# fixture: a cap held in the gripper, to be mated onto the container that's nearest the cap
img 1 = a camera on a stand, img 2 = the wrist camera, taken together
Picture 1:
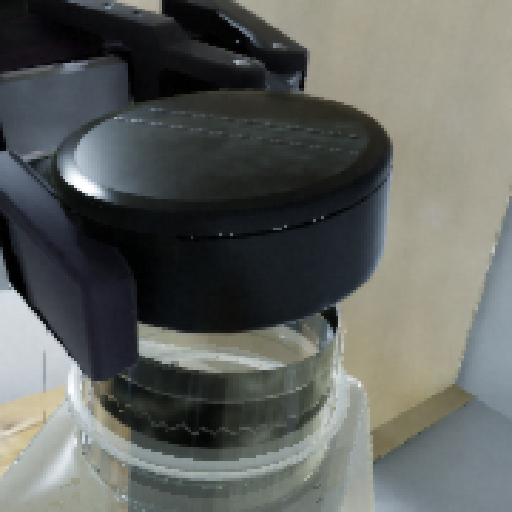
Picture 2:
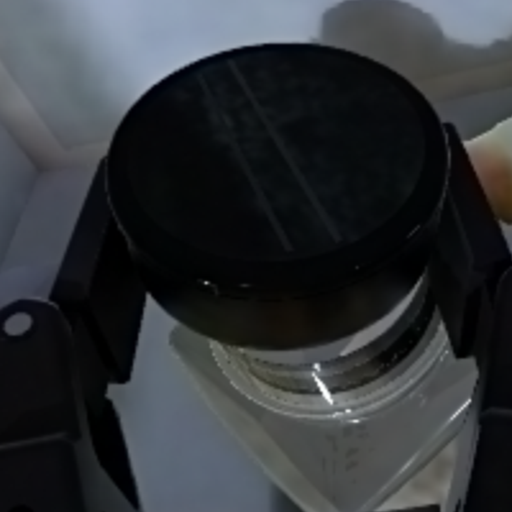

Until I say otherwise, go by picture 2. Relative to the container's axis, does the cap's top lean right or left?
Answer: Right

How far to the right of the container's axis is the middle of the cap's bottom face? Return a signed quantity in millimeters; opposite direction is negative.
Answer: -1.0

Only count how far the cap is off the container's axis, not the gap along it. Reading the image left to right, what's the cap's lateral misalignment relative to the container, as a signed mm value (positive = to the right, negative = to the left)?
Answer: -1.0 mm

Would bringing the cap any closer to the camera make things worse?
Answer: No

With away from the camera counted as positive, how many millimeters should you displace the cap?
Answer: -1.1 mm
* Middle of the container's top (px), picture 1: (221,302)
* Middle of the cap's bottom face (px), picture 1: (235,237)
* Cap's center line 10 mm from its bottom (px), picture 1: (230,187)
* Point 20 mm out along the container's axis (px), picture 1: (230,203)
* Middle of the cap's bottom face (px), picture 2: (281,215)
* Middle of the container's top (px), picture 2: (308,256)
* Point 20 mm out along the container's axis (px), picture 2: (277,195)
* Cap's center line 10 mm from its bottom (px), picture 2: (278,178)
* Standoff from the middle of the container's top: 13.6 mm
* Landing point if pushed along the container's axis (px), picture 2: (302,255)
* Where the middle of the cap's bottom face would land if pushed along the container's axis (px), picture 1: (228,302)

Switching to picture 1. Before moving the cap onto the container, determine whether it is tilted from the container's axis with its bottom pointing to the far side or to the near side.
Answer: Far side

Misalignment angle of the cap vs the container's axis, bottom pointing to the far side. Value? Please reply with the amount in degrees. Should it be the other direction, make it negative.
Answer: +10
